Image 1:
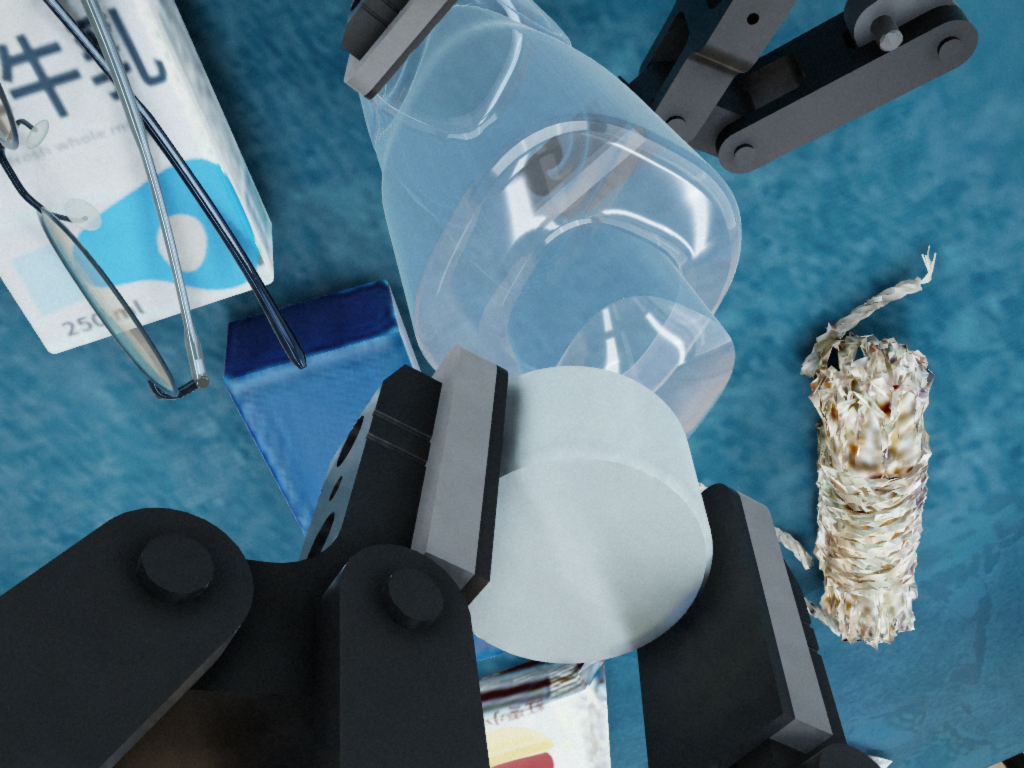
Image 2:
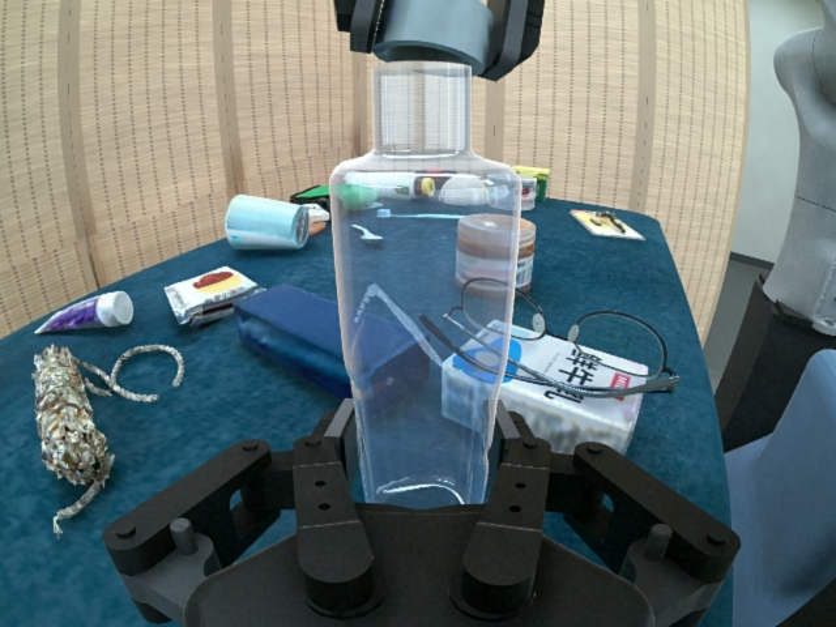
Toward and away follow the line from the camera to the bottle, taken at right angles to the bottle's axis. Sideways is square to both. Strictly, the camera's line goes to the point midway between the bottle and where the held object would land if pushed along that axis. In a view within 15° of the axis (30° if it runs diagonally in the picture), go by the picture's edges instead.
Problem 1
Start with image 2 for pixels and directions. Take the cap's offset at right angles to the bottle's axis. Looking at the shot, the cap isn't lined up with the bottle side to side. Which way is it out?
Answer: Right

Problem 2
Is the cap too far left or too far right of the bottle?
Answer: right

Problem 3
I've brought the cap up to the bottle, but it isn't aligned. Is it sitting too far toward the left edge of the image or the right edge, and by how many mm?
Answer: The right edge, 2 mm

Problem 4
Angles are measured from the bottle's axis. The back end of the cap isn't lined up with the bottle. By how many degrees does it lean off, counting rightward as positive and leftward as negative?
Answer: +11°

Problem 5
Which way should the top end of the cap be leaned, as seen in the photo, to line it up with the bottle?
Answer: Left

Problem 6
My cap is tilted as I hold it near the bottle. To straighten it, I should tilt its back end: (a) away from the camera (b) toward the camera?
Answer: b

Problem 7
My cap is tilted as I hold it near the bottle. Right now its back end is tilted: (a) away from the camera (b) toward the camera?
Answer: a

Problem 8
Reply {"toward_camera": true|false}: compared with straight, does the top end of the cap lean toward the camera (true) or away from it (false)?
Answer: {"toward_camera": false}

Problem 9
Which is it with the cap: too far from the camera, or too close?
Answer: Too far from the camera, 15 mm.

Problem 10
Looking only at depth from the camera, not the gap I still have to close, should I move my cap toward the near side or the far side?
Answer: Toward the near side.
